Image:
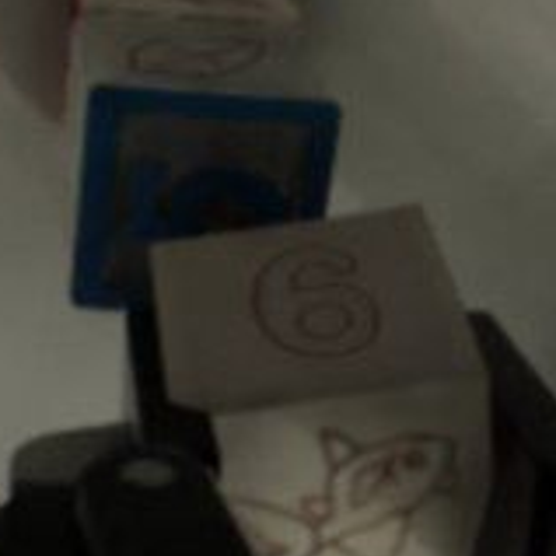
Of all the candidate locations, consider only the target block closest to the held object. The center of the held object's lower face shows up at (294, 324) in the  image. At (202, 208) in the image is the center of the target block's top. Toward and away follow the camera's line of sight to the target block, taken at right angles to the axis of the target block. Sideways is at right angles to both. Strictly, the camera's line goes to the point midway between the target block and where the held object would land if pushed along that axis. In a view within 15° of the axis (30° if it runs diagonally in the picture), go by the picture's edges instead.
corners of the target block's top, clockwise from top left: (88, 84), (346, 102), (308, 325), (66, 309)
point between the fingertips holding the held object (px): (297, 389)
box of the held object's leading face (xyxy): [147, 198, 430, 437]
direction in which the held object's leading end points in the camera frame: [0.01, -0.52, 0.85]
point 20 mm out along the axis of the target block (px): (225, 286)
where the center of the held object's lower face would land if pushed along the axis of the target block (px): (279, 286)
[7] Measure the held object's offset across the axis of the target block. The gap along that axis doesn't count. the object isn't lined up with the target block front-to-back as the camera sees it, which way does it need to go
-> forward, toward the camera
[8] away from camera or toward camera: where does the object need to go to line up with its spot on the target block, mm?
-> toward camera, 13.2 mm
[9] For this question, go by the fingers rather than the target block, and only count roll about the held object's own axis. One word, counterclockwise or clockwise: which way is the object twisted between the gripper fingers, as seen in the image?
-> counterclockwise
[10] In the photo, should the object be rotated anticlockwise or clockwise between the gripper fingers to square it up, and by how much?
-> It should be rotated 12° clockwise between the fingers.
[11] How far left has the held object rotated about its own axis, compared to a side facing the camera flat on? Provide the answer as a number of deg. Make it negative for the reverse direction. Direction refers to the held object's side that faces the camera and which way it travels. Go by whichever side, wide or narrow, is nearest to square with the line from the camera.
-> -6
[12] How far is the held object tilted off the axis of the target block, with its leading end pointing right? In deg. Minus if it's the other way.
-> 4
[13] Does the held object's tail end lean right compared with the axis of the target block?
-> no
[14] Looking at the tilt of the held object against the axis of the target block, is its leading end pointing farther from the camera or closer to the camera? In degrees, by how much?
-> closer, 8 deg
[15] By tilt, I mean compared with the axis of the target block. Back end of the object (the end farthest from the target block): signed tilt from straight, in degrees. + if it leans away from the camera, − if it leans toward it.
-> 8°
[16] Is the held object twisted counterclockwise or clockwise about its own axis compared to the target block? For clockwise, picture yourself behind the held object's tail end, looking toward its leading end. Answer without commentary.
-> counterclockwise
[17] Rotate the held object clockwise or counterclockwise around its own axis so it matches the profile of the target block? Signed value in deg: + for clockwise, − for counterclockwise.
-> 15
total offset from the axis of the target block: 14.4 mm
